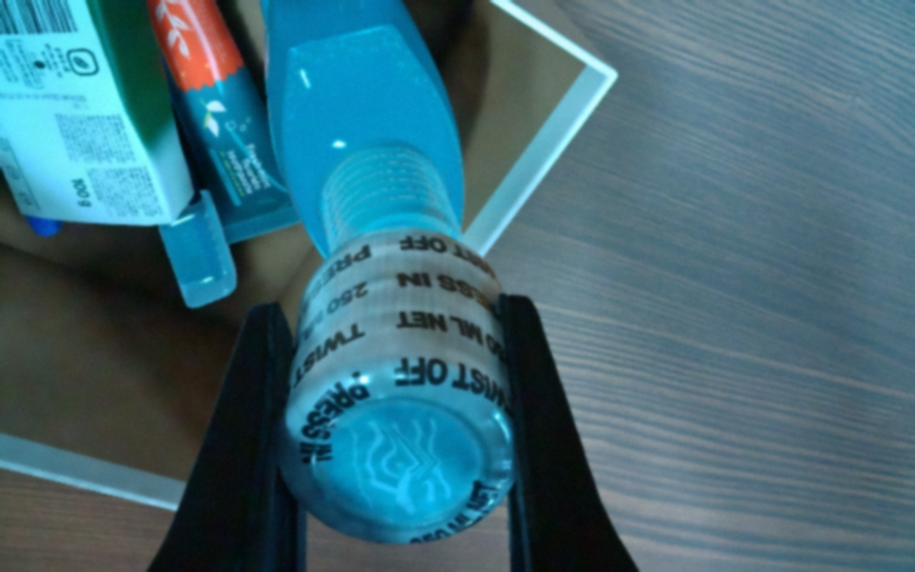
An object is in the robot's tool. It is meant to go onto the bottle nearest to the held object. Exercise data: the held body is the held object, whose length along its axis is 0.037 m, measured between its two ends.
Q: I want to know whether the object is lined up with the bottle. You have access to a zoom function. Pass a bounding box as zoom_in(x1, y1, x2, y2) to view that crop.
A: zoom_in(70, 12, 630, 572)
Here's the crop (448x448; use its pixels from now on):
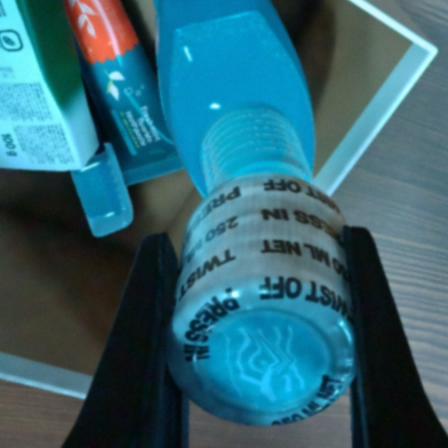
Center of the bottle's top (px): [265, 205]
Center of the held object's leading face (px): [267, 236]
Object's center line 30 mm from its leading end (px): [263, 335]
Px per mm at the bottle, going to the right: 4.4
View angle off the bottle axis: 36°
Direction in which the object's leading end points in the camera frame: [-0.03, -0.53, 0.85]
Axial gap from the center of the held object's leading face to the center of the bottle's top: 17.2 mm
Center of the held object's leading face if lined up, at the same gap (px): [278, 253]
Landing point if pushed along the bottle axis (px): [255, 189]
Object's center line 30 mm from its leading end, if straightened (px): [295, 343]

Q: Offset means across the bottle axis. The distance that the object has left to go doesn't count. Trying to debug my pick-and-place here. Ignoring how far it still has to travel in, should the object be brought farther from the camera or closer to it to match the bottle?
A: Farther

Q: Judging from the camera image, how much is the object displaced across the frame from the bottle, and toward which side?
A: 1.3 mm toward the left

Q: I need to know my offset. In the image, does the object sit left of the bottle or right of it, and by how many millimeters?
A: Left of it, 1.3 mm

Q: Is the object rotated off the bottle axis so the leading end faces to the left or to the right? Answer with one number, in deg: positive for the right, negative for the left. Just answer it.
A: +9

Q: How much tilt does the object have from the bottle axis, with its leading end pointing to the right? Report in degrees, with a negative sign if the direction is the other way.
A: +9

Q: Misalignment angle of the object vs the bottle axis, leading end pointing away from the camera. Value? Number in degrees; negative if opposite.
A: +6

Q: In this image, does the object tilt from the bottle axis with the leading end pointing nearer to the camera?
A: No
